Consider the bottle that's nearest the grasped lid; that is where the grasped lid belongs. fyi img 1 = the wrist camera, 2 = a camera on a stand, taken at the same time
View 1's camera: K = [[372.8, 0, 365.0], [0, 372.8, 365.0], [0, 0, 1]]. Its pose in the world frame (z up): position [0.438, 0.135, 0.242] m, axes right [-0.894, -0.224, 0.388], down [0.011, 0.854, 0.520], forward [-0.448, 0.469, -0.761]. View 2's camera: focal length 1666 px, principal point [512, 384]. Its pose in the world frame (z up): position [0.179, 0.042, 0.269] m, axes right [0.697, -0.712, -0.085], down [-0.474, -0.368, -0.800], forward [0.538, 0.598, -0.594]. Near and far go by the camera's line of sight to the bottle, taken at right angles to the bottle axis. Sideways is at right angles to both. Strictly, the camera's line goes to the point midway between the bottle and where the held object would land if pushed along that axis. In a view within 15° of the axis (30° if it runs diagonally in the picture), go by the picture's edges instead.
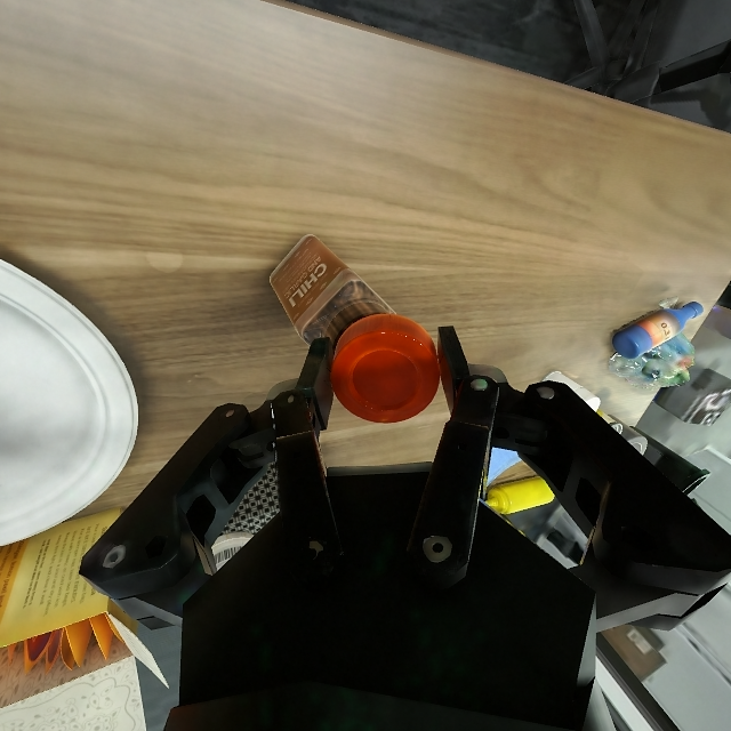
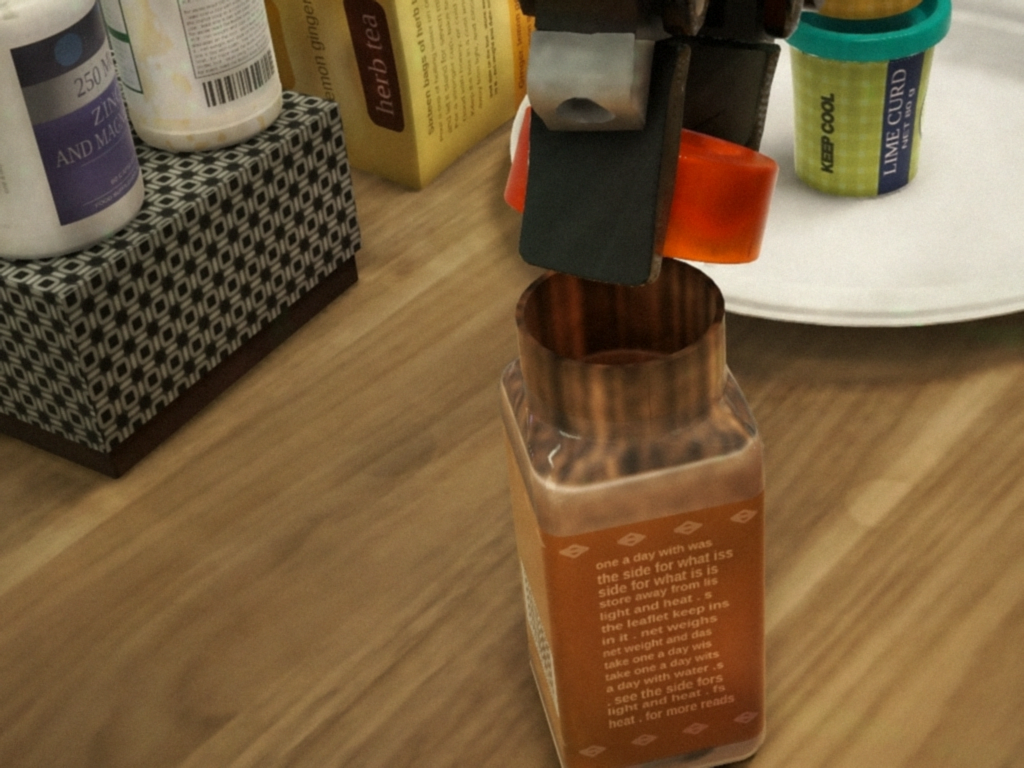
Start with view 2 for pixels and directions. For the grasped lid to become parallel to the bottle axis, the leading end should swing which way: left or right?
Right

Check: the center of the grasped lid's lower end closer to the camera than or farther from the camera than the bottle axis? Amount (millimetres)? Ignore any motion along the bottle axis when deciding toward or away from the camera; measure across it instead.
Closer, 1.8 mm

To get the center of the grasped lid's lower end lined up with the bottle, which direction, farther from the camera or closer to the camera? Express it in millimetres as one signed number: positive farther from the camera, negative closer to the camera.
1.8

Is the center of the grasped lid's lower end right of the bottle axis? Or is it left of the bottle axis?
Right

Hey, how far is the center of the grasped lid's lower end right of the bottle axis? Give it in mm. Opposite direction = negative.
2.8

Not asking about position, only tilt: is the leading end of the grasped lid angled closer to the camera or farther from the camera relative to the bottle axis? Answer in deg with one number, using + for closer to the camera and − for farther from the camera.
22

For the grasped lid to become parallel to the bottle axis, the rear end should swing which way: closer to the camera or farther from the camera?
Closer

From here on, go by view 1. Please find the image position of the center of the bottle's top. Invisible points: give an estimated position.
[368, 348]

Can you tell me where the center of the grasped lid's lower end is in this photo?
[385, 361]

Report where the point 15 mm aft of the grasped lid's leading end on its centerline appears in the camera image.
[384, 379]

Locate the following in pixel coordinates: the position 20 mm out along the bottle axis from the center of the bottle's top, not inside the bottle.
[386, 370]

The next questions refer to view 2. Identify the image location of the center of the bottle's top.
[619, 308]

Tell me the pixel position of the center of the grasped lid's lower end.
[630, 226]

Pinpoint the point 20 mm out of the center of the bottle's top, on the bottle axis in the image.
[613, 210]

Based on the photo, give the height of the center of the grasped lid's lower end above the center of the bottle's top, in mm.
17.7 mm

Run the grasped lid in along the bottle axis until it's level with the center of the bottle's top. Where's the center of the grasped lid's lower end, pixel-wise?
[635, 312]

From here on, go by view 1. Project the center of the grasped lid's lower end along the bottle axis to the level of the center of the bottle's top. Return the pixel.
[369, 341]

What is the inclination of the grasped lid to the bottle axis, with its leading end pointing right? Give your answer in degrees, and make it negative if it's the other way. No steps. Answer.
19

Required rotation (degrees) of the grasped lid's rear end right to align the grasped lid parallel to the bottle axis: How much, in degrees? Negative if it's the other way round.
19
